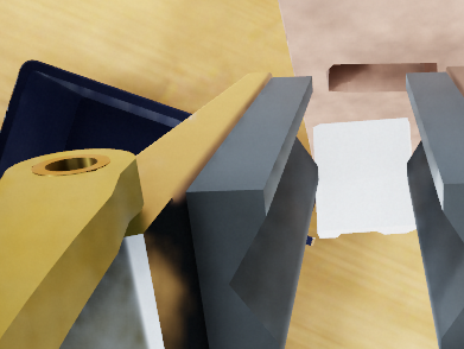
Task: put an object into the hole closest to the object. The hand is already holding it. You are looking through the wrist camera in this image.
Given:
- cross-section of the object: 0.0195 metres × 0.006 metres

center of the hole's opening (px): (382, 78)
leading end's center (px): (361, 127)
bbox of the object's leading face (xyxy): [314, 118, 409, 135]
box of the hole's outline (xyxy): [326, 62, 437, 92]
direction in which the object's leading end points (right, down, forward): [-0.06, -0.98, 0.20]
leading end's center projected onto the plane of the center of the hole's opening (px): (361, 63)
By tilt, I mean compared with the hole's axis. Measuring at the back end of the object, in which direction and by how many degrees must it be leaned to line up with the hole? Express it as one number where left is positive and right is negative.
+3°
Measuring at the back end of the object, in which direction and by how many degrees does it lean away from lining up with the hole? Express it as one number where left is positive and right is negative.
-3°
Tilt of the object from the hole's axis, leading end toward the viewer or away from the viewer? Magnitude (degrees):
7 degrees toward
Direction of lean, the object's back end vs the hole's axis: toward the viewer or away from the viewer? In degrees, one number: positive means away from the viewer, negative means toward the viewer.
7
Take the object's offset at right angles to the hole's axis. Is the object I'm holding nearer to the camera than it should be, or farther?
It's nearer than it should be.
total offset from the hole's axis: 7.1 mm
